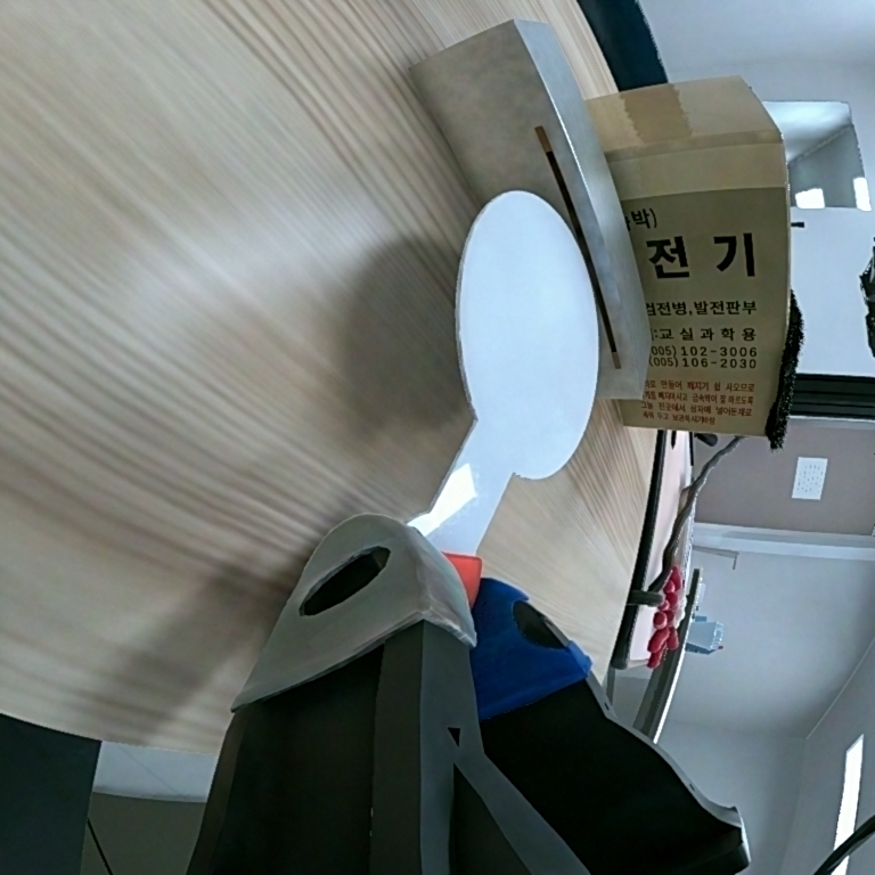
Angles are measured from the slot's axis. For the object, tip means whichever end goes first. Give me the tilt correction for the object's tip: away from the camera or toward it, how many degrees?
Away from the camera, 6°

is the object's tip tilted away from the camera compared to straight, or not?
no

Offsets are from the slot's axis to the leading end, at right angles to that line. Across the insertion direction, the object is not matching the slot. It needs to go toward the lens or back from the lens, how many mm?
Back from the lens, 1.8 mm.

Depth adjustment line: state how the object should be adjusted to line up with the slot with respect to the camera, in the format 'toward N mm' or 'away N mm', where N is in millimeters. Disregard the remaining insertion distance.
away 1.8 mm

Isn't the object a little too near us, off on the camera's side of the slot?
Yes

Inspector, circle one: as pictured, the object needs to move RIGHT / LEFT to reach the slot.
Right

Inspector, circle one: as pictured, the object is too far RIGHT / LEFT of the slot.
Left

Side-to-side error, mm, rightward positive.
-2.6 mm
